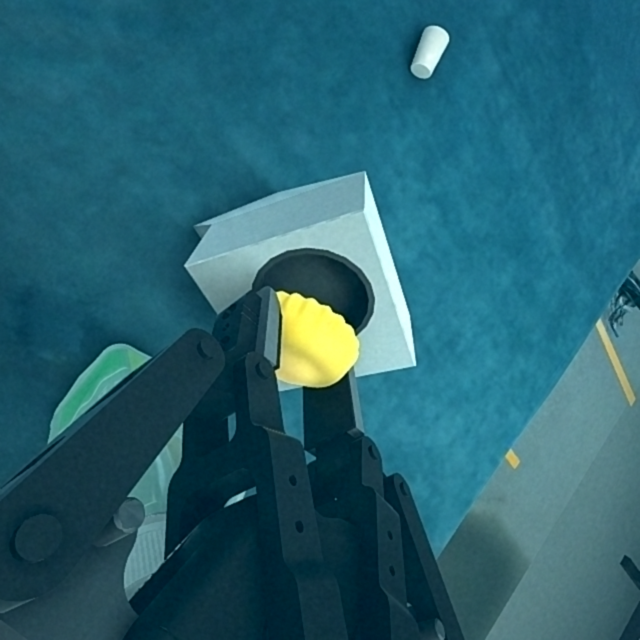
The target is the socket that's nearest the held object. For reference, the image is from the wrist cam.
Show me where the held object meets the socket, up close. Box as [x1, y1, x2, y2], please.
[210, 210, 440, 440]
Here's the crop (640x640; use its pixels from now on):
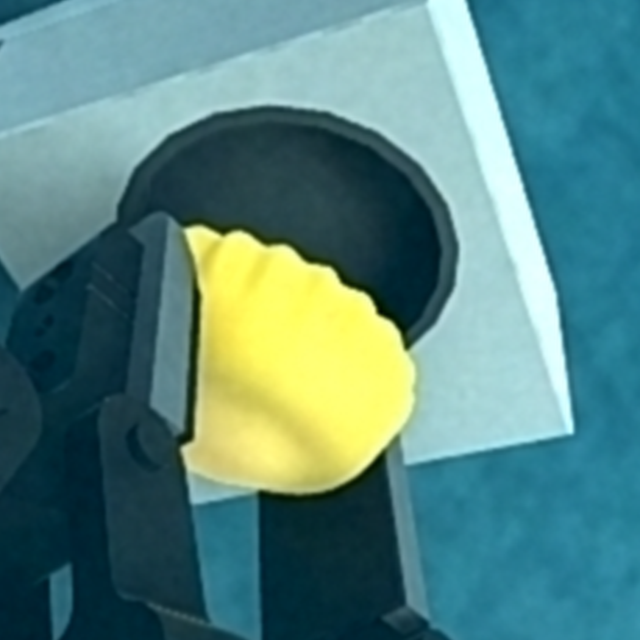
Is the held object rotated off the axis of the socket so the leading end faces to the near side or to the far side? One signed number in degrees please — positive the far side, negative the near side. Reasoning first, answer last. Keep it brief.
If it were straight, the held object would be seen about 41° from end-on
It's seen about 62° from end-on
Its tail end leans 62 - 41 = 21° to the far side, so its leading end points to the near side
Final answer: -21
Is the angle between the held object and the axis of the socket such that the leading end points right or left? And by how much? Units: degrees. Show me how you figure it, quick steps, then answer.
Leading end at (266, 321)
20 mm back along its center line: (211, 441)
If it were straight, that would be at (247, 421)
The difference has a component of 33.3 px left
At about 7.61 px/mm, that's 33.3 / 7.61 = 4.4 mm
Its tail end leans asin(4.4 / 20) = 13° that way, so its leading end points right
Final answer: Right, 13 deg
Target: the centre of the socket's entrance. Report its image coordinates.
(285, 257)
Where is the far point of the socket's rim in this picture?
(264, 368)
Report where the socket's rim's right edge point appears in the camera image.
(438, 285)
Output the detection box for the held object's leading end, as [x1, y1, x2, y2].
[124, 220, 414, 406]
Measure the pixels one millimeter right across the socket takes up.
6.5
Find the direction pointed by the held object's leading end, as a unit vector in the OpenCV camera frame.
[0.35, -0.80, 0.49]
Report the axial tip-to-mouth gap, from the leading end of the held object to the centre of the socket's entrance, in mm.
15.0 mm
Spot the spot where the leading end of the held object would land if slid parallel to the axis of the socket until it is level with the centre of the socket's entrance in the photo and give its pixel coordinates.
(278, 257)
